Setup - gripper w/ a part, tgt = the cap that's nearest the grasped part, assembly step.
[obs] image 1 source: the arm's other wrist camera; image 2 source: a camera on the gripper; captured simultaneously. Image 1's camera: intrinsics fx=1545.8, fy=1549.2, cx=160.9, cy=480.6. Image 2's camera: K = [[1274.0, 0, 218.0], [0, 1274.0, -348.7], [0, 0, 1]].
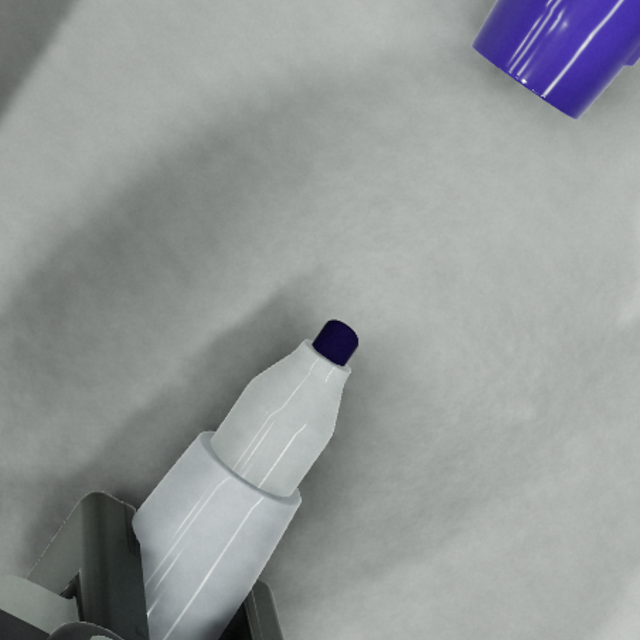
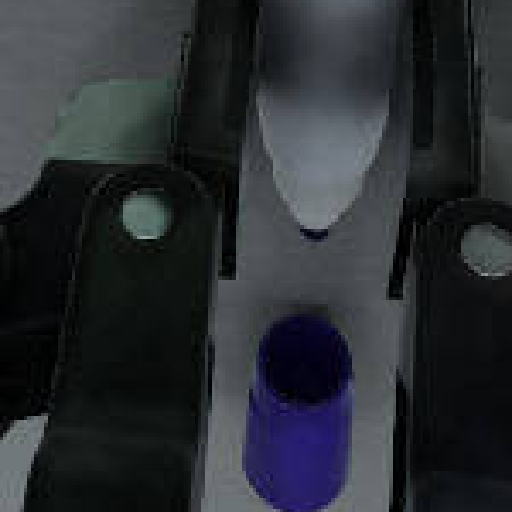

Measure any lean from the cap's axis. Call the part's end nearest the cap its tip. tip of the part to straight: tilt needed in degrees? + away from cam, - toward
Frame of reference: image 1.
-2°
